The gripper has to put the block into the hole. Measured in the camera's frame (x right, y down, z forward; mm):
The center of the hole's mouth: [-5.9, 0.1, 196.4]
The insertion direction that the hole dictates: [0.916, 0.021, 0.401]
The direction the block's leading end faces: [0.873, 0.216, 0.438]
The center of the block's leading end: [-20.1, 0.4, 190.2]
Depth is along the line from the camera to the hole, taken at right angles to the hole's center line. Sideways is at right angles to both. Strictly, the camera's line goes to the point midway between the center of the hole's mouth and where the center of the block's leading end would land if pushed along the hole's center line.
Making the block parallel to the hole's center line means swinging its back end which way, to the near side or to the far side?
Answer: far side
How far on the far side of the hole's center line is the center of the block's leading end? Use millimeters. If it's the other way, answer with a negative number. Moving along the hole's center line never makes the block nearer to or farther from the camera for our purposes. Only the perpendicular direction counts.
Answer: 0
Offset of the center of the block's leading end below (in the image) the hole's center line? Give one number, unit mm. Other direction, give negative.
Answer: +1
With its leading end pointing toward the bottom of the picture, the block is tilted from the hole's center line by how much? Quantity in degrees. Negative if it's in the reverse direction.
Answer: +11
